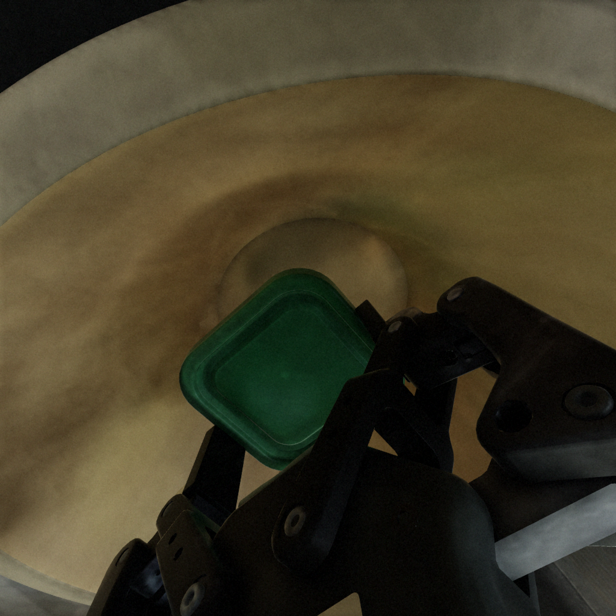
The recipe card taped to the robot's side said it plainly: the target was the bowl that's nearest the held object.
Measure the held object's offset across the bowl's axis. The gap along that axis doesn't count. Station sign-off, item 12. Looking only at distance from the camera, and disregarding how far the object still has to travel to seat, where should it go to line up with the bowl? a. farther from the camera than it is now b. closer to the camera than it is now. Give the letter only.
a

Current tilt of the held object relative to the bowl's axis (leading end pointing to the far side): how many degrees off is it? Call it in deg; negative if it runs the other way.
15

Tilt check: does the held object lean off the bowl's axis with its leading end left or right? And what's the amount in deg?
1° left

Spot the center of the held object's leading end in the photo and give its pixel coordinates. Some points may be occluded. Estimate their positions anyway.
[293, 373]

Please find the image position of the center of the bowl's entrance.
[336, 388]

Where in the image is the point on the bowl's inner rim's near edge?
[323, 151]

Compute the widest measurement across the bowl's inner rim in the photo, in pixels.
468

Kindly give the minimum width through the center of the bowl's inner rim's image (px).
343

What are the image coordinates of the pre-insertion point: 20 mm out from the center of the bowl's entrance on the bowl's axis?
[341, 418]

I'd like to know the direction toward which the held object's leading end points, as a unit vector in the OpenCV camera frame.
[-0.04, -0.34, 0.94]

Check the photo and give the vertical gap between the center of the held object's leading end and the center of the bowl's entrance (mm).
15

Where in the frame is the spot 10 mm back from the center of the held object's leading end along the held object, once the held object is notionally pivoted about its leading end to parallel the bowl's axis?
[294, 389]

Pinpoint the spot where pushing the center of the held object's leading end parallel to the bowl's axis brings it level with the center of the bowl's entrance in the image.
[293, 352]

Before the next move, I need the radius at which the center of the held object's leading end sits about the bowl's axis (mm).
36
